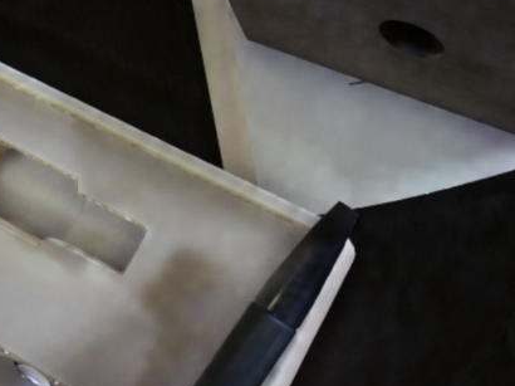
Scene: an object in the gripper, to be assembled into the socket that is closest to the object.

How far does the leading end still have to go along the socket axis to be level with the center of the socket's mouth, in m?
0.032 m

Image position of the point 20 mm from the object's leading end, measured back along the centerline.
[280, 306]

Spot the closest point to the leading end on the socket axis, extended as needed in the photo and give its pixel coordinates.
[342, 203]

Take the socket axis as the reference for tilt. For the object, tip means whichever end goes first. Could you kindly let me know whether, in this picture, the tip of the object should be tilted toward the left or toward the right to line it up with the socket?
The tip should be tilted toward the left.

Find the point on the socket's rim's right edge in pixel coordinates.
[444, 53]

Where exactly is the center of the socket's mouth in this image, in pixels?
[411, 40]

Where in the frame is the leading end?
[348, 207]

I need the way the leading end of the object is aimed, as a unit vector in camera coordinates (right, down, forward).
[0.56, -0.82, 0.13]

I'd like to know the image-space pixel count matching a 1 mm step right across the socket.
5.6

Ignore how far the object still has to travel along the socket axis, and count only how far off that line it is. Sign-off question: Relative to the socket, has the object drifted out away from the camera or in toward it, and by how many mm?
Out away from the camera, 1 mm

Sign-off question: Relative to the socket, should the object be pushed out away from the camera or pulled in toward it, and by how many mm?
In toward the camera, 1 mm

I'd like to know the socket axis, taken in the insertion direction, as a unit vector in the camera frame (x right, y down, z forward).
[0.38, -0.90, 0.24]

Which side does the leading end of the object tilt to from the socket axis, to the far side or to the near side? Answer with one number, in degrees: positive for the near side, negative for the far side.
5.9

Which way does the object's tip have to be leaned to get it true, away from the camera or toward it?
Away

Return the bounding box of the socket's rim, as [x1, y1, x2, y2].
[378, 20, 444, 58]

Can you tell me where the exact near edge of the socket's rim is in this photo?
[417, 25]

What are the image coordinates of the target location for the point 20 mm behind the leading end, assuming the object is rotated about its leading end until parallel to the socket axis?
[301, 319]

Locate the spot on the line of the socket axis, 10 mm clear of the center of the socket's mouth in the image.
[390, 89]
